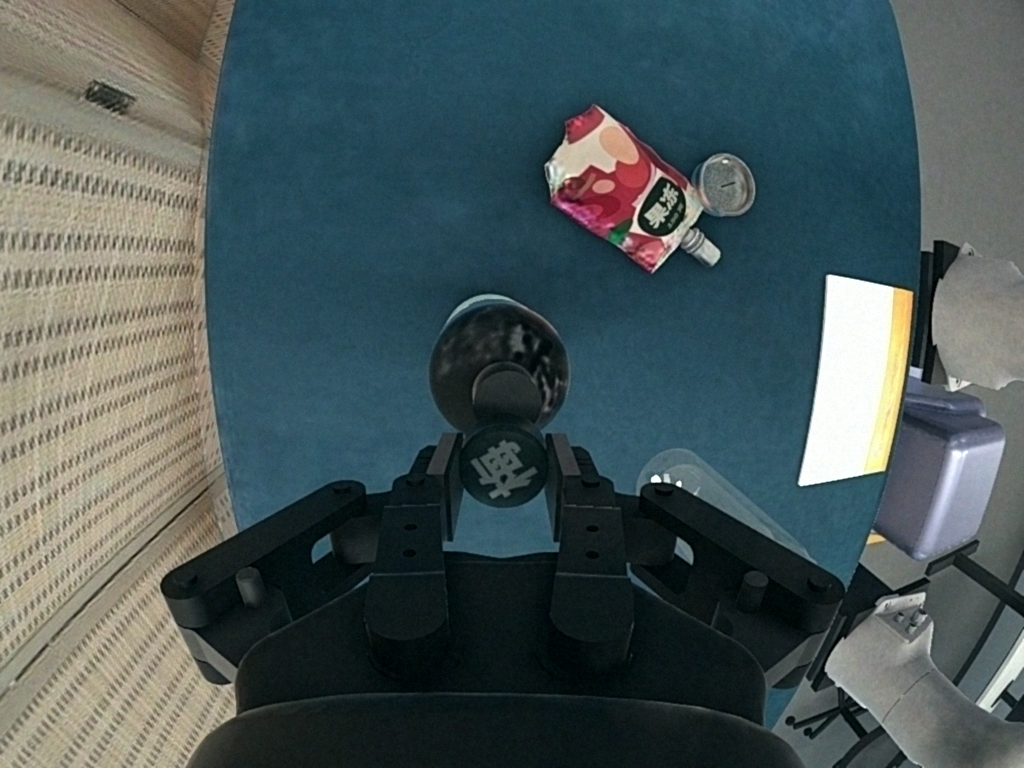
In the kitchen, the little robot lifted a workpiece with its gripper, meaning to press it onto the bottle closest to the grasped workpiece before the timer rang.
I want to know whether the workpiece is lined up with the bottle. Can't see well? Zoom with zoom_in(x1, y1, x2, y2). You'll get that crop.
zoom_in(380, 350, 640, 610)
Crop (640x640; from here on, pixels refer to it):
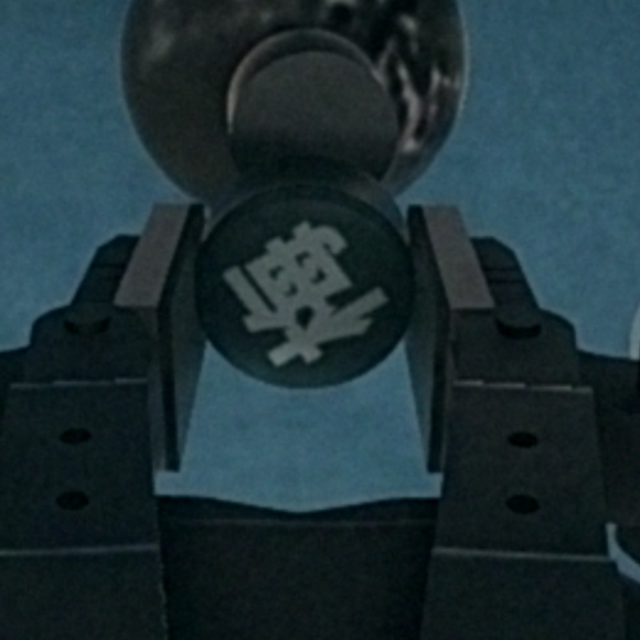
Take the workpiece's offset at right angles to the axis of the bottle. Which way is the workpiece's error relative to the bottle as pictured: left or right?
Left
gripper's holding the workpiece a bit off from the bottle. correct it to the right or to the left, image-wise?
to the right
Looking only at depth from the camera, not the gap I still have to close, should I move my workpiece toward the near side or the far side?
Toward the near side.
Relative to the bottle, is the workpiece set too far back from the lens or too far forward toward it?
Too far back from the lens, 15.8 mm.
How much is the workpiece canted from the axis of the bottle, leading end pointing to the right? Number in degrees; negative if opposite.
5
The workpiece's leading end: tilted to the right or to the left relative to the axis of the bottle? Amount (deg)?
Right, 5 degrees
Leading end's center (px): [305, 252]
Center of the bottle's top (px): [313, 135]
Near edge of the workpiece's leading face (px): [283, 155]
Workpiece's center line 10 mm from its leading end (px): [304, 281]
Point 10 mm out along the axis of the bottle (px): [319, 155]
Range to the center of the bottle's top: 15.9 cm
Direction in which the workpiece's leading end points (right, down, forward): [0.00, -0.25, 0.97]
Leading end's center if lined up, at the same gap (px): [315, 141]
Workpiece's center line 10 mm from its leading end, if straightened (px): [311, 279]
